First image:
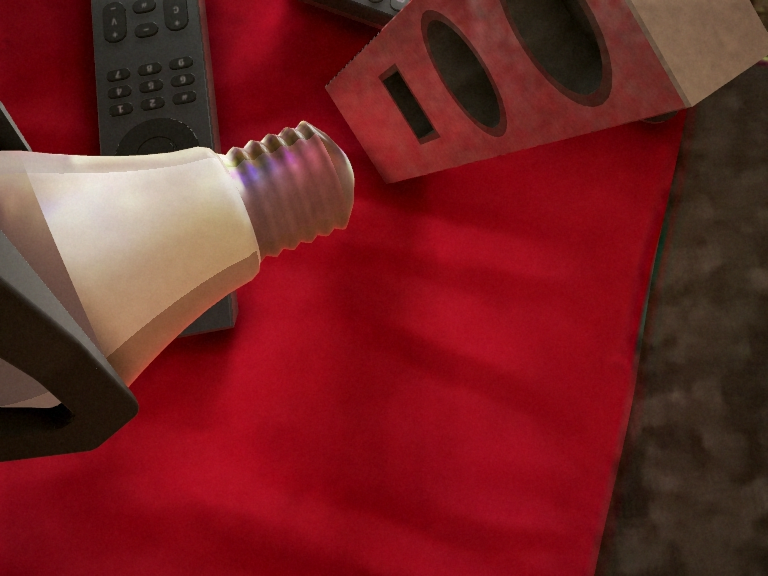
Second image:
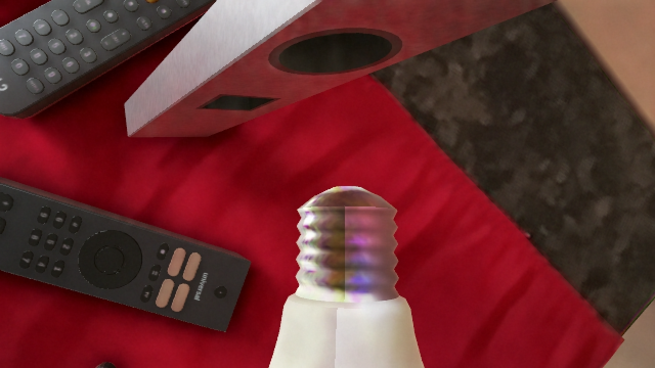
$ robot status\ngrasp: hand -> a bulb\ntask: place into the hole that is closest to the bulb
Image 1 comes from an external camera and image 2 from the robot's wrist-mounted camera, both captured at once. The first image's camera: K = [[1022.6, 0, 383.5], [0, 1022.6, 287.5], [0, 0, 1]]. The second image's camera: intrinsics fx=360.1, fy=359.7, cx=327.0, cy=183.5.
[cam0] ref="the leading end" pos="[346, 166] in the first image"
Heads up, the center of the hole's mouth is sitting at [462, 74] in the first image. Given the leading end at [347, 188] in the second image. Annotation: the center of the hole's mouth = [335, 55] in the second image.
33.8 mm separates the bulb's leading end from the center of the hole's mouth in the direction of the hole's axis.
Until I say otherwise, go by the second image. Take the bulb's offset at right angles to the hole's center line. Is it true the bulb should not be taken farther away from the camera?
Yes

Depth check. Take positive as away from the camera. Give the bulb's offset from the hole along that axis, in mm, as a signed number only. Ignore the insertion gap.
+5

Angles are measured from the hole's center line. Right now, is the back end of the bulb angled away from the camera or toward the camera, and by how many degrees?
Toward the camera, 11 degrees

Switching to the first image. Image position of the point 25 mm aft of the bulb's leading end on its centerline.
[245, 205]

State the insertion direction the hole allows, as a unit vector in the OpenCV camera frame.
[0.82, -0.56, 0.14]

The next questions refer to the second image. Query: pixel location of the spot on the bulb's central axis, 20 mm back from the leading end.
[346, 264]

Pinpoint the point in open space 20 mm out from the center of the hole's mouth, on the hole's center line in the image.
[342, 135]

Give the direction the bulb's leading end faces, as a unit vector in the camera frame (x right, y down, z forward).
[0.01, -0.99, 0.16]

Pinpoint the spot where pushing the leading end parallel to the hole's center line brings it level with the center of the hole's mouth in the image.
[334, 61]

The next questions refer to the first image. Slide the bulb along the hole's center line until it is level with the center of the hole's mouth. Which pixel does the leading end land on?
[465, 89]
